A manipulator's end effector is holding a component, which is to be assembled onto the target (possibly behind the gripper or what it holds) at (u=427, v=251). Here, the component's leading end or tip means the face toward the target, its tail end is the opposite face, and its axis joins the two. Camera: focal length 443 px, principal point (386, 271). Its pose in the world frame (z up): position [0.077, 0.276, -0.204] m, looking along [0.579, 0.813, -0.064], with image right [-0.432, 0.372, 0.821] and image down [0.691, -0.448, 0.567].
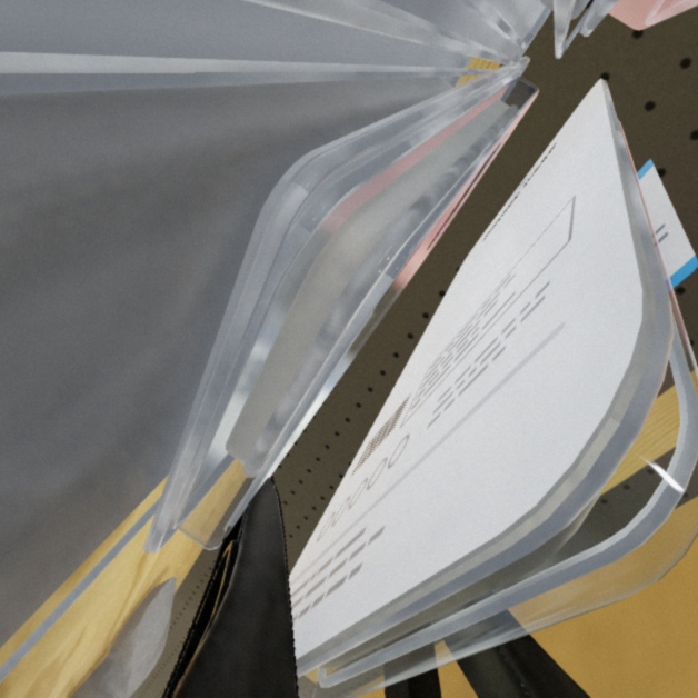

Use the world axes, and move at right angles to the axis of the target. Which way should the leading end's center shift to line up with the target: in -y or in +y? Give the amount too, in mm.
+y, 4.1 mm
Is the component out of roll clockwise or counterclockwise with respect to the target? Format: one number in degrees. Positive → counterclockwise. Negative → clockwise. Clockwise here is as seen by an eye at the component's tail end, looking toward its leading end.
0
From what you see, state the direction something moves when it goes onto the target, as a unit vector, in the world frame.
[0.00, 0.00, -1.00]
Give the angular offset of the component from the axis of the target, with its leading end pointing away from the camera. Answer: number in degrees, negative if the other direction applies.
1
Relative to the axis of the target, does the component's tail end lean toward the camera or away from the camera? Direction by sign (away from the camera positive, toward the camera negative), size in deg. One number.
-1
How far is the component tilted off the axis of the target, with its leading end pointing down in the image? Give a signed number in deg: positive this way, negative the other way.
0
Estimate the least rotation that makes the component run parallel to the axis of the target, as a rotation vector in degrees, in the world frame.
[0, 0, 0]
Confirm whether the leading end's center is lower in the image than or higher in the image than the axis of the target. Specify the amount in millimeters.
Higher, 5.1 mm
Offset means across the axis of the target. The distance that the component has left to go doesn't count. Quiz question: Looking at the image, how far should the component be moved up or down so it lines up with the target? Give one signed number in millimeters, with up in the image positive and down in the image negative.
-5.1 mm
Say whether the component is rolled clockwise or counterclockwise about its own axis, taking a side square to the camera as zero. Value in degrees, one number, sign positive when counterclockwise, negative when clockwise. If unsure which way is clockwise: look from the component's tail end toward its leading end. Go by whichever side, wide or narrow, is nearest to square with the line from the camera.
28
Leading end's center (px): (482, 269)
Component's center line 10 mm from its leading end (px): (510, 288)
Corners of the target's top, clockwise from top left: (543, 86), (434, 246), (206, 567), (391, 282)
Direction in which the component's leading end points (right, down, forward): [-0.82, -0.57, 0.07]
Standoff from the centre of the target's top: 16.8 mm
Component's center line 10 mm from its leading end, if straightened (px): (510, 288)
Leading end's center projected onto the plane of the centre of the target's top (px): (436, 237)
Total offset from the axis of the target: 9.2 mm
